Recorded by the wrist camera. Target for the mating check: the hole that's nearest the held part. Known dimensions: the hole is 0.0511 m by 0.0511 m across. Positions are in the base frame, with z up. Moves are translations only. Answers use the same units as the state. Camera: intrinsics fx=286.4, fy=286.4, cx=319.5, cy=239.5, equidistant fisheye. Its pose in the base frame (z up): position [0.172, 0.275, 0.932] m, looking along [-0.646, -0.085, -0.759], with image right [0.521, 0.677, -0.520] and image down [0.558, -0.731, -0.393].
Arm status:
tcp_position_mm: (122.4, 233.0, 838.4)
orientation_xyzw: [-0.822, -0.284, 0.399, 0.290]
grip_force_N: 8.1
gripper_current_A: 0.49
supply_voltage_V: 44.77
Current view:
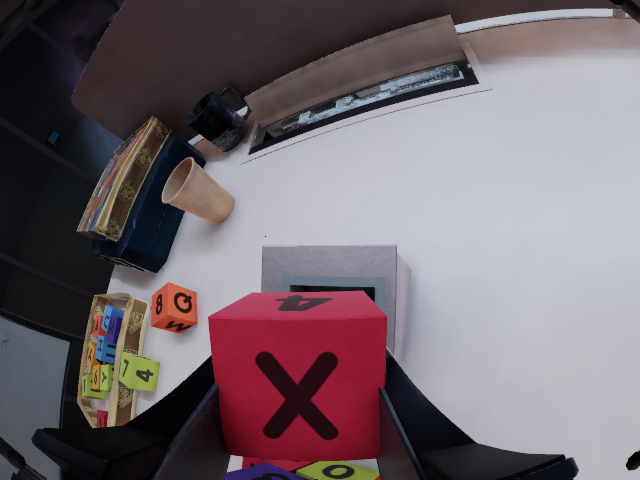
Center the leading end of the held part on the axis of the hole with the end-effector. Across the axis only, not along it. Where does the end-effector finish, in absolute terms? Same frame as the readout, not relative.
(122.6, 233.7, 838.3)

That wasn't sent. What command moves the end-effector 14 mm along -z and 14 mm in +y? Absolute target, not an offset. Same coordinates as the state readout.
(122.4, 247.0, 824.4)
